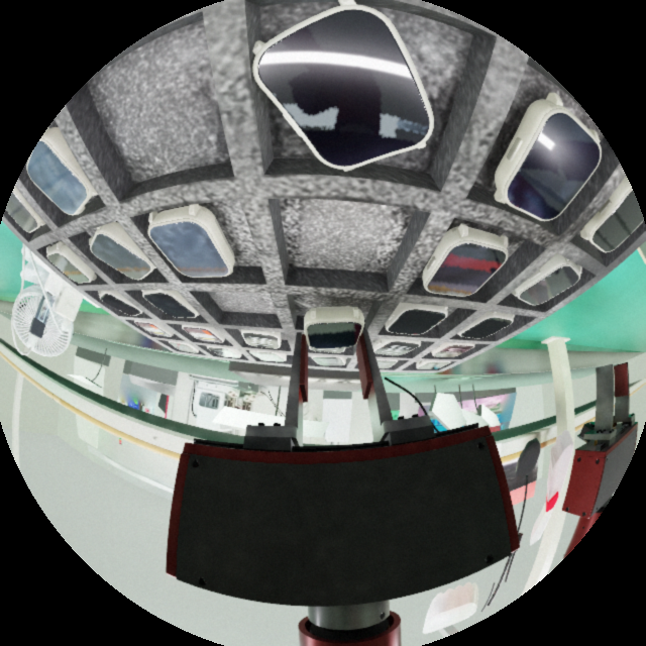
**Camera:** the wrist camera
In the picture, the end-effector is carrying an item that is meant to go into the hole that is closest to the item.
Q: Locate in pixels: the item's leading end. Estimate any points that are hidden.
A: [332, 320]
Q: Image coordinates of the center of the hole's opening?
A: [332, 317]
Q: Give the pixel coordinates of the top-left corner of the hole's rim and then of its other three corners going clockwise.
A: [285, 293], [384, 300], [365, 334], [294, 329]
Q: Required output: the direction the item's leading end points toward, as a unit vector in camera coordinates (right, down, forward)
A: [-0.03, -0.90, 0.44]
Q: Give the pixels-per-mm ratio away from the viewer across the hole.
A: 0.6
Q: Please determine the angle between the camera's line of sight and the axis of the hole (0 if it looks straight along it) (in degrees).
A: 66 degrees
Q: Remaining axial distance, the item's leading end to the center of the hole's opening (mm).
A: 2.6 mm
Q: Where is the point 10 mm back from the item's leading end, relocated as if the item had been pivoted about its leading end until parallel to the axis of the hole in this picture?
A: [332, 334]
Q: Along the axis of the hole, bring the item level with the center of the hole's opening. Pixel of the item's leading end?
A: [333, 317]
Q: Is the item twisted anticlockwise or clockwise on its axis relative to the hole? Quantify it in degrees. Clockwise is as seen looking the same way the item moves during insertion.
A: Anticlockwise, 2 degrees
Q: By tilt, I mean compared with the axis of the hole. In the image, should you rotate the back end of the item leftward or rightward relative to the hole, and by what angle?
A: Leftward, 5°
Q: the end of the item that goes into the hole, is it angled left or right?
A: left
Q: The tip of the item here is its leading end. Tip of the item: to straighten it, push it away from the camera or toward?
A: Toward
